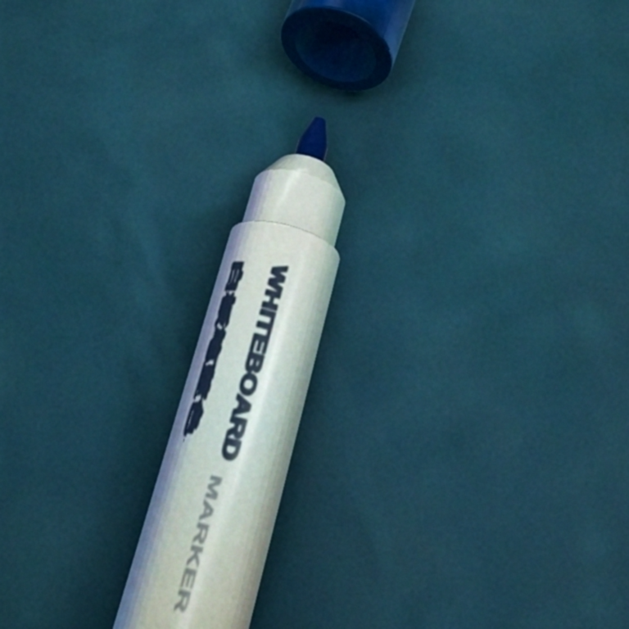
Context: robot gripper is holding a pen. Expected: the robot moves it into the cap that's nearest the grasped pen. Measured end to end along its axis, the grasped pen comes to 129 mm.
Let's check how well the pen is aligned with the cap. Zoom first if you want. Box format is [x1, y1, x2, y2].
[170, 0, 520, 350]
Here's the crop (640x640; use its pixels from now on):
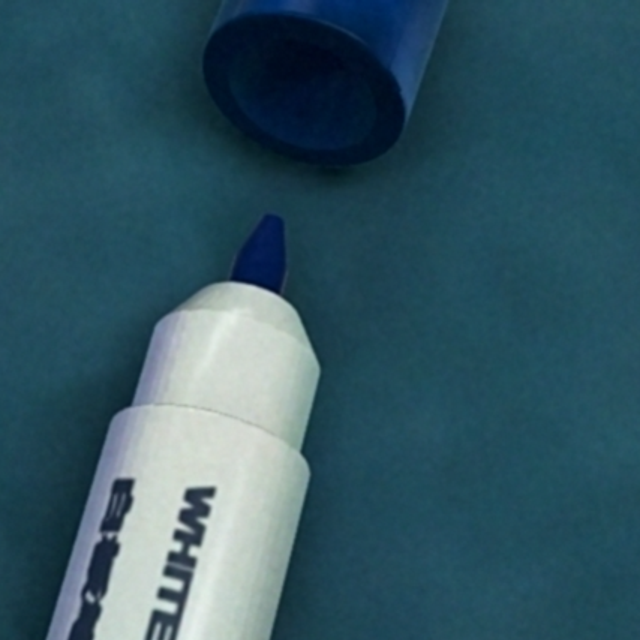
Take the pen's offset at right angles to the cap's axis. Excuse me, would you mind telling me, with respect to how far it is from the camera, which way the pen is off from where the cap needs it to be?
Too near the camera
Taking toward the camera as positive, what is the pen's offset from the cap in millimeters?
7.1 mm
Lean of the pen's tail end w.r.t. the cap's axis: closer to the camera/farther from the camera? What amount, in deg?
1° farther
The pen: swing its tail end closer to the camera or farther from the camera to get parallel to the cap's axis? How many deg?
1° closer
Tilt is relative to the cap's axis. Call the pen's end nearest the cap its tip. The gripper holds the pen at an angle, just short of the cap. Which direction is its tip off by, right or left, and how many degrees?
Left, 5 degrees
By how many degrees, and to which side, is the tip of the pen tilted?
5° to the left
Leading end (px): [272, 221]
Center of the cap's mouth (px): [301, 97]
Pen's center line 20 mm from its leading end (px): [211, 448]
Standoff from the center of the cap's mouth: 17.4 mm
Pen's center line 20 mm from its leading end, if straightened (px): [192, 439]
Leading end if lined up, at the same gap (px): [241, 257]
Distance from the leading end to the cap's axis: 7.2 mm
